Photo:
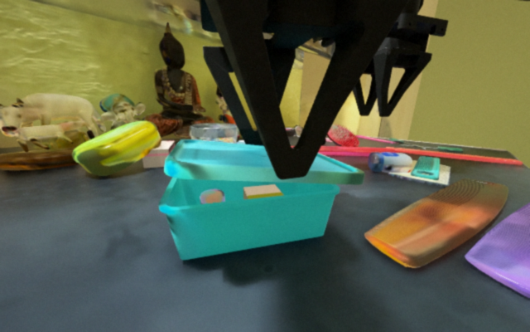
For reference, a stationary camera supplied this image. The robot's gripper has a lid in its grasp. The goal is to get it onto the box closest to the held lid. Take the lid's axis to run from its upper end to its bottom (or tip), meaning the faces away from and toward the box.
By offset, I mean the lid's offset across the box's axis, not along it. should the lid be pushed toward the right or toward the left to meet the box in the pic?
toward the left

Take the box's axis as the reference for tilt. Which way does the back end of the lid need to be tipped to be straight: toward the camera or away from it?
The back end needs to be tipped toward the camera.

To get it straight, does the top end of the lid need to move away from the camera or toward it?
Toward

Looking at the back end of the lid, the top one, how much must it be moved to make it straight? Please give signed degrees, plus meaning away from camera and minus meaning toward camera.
-1.8°

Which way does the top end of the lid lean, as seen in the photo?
Right

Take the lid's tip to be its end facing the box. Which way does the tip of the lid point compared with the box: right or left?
Left

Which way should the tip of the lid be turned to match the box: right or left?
Right

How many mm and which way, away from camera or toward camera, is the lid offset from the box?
9 mm toward the camera.

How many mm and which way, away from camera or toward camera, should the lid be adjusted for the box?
9 mm away from the camera.
